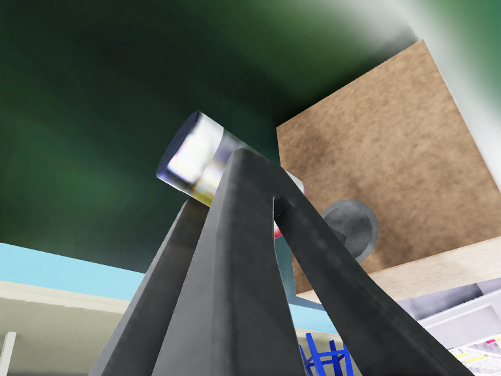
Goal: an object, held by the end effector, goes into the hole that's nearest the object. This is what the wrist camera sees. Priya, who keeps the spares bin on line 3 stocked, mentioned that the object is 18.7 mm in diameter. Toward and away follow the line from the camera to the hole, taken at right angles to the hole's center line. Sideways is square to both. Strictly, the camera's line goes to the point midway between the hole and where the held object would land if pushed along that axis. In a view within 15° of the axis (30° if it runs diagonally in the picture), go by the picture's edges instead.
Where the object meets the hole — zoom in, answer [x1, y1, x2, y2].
[150, 50, 440, 340]
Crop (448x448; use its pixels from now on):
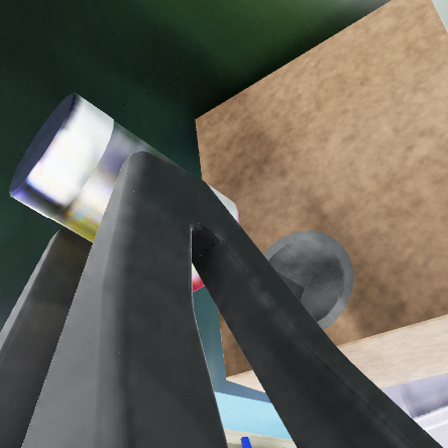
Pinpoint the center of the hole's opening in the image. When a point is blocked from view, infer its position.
(298, 282)
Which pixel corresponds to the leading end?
(205, 247)
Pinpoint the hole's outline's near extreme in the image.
(336, 303)
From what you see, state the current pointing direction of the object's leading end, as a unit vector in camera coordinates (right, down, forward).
[0.78, 0.50, 0.37]
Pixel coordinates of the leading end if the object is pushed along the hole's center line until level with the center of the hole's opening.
(292, 296)
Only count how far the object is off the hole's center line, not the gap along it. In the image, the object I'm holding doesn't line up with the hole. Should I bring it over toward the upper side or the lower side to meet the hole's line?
upper
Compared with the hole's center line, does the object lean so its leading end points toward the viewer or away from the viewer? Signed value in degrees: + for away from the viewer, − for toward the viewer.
-19
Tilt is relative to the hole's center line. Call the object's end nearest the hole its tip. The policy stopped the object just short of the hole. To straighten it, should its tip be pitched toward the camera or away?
Its tip should be pitched away from the camera.
